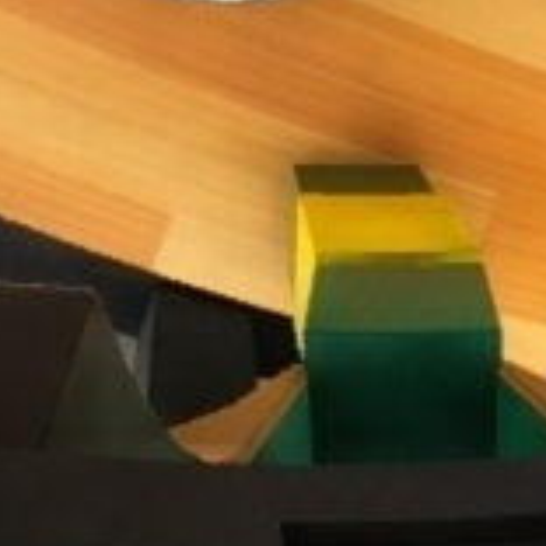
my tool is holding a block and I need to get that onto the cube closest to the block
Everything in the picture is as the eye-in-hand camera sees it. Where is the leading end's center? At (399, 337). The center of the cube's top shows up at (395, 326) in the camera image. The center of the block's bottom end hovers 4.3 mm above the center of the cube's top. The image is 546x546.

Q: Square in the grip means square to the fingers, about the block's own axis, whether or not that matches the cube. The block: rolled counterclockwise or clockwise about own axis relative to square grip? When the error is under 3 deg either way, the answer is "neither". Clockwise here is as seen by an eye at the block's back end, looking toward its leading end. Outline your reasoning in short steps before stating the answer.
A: Across its leading end, its midline runs from (315, 337) to (483, 336)
Square in the fingers, that would run from (315, 338) to (483, 334)
So it's rolled about 1° clockwise
So: neither

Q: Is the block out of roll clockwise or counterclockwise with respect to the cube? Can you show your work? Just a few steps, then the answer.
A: Across its leading end, its midline runs from (315, 337) to (483, 336)
Matched to the cube, that would run from (315, 332) to (483, 340)
So it's rolled about 3° counterclockwise
So: Counterclockwise

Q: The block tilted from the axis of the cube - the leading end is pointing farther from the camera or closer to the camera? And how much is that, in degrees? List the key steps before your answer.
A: If it were straight, the block would be seen about 32° from end-on
It's seen about 25° from end-on
Its back end leans 32 - 25 = 7° closer to the camera, so its leading end points farther from the camera
So: 7 deg farther
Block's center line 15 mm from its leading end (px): (401, 376)
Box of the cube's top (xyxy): [308, 250, 483, 397]
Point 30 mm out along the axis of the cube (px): (430, 418)
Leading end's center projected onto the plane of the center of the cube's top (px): (395, 326)
